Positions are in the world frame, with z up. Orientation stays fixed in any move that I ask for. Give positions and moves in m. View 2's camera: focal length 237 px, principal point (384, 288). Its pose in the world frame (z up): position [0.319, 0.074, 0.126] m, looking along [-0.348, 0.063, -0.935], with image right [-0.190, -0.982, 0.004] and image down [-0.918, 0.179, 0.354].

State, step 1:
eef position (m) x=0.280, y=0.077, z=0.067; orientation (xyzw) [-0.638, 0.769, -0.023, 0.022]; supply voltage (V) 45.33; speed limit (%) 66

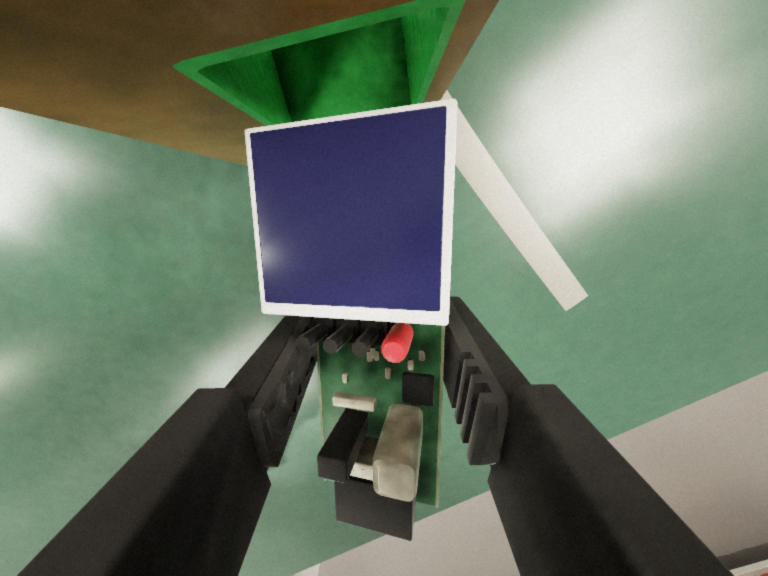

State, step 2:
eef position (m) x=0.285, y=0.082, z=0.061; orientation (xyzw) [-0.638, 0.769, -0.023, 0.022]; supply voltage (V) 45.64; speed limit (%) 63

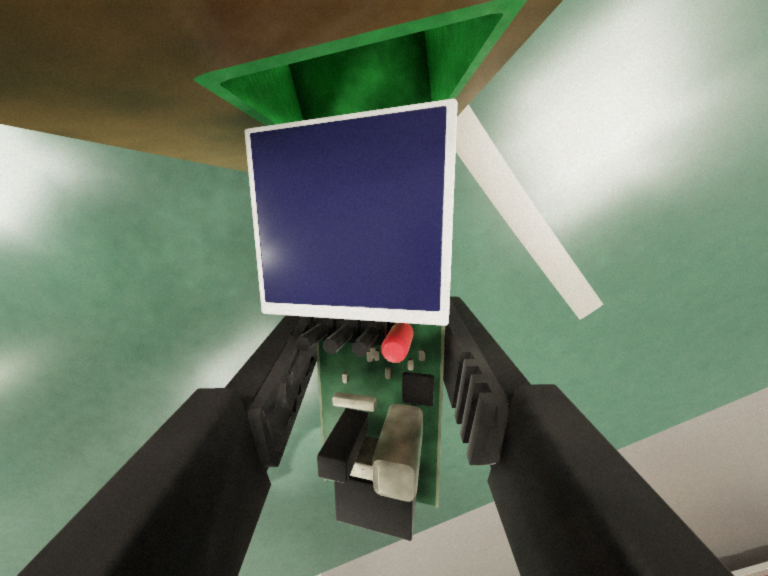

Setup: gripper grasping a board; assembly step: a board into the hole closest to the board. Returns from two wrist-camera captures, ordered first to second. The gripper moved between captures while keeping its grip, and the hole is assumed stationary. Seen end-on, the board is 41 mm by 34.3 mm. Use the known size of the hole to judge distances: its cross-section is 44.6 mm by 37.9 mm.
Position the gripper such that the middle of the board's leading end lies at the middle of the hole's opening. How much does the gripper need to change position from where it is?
x=0.010, y=0.000, z=0.000
